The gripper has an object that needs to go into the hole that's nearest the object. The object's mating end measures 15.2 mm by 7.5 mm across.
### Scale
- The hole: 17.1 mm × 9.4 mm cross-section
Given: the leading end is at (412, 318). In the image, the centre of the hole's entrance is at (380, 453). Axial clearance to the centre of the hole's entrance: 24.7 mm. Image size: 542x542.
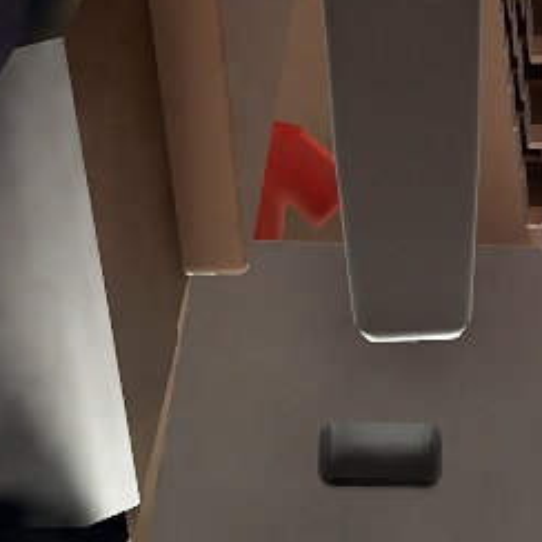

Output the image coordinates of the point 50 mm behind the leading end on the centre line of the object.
(404, 61)
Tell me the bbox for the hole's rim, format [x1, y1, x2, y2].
[316, 421, 443, 487]
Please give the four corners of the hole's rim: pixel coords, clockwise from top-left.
(320, 421), (441, 423), (443, 487), (316, 485)
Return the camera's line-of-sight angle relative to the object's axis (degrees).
29.6°
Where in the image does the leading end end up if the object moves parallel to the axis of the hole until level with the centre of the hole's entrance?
(405, 426)
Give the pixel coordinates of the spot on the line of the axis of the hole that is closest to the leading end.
(384, 345)
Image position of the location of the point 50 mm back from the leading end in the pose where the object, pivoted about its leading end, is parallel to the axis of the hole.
(430, 24)
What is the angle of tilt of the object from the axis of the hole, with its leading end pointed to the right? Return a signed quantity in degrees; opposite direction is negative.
2.9
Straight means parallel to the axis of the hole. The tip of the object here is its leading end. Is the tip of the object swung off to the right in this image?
Yes.
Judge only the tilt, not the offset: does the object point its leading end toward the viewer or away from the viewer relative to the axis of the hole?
away
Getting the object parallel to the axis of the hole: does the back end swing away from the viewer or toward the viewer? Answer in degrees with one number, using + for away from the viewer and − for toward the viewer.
6.3
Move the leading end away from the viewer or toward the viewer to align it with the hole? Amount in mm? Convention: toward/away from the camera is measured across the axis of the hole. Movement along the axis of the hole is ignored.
toward, 4 mm
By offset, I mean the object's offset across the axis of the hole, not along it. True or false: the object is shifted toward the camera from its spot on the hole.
False
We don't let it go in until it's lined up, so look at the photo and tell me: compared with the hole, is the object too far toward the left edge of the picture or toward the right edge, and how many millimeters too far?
Toward the right edge, 3 mm
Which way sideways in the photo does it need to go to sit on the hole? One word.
left
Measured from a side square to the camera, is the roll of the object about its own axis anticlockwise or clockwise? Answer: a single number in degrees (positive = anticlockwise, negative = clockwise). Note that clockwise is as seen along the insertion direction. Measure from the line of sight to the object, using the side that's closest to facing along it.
0.0
